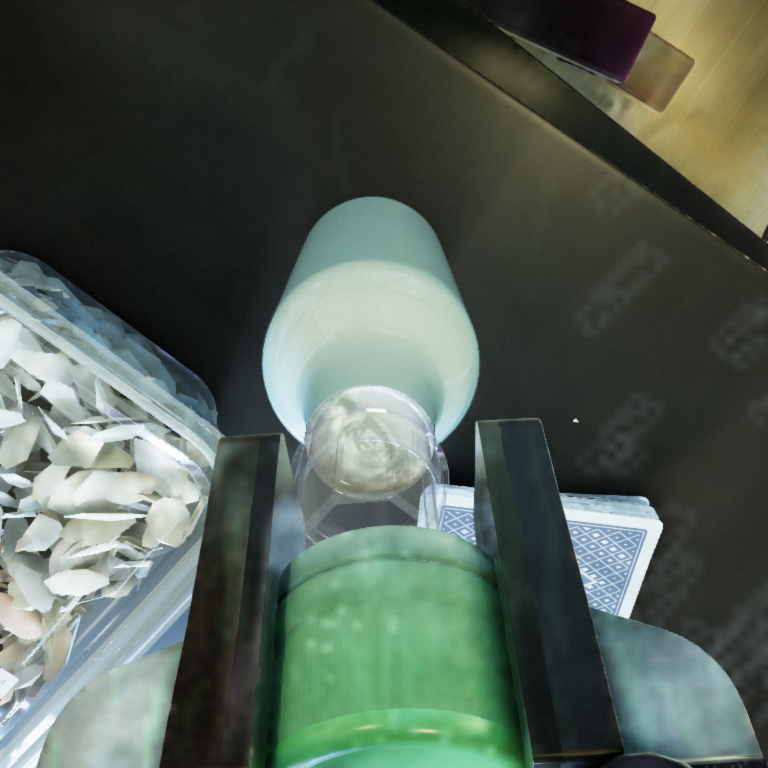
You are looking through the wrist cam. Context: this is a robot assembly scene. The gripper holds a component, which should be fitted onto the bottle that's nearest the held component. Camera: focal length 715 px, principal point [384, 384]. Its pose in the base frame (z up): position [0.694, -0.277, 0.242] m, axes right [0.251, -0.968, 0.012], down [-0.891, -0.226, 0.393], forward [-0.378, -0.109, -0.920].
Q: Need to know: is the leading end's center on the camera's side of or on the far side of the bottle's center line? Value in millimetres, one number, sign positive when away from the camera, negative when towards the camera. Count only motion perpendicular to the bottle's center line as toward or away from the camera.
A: -5.3
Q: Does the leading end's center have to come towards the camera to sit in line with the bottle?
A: no
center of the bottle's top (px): [368, 555]
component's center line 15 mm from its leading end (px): [396, 732]
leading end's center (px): [390, 596]
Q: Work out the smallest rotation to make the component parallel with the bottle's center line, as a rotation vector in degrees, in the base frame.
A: [-5, 16, 0]
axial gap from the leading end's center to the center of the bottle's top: 14.7 mm
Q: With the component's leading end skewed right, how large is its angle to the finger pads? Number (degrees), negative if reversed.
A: 0
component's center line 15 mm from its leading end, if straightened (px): [393, 704]
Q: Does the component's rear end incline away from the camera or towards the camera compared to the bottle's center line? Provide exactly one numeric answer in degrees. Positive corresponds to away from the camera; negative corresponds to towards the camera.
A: 17
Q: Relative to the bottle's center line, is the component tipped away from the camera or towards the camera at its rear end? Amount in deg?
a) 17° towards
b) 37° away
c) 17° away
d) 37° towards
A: c
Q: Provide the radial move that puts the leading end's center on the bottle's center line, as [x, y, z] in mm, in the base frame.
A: [-5.8, 1.2, 0.0]
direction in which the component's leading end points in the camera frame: [-0.03, -0.64, 0.77]
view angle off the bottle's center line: 37°
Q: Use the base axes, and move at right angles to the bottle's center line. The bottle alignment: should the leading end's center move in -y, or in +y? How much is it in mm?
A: +y, 1.2 mm
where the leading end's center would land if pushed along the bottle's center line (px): [387, 521]
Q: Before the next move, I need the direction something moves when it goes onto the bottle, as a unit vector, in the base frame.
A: [0.00, 0.00, -1.00]
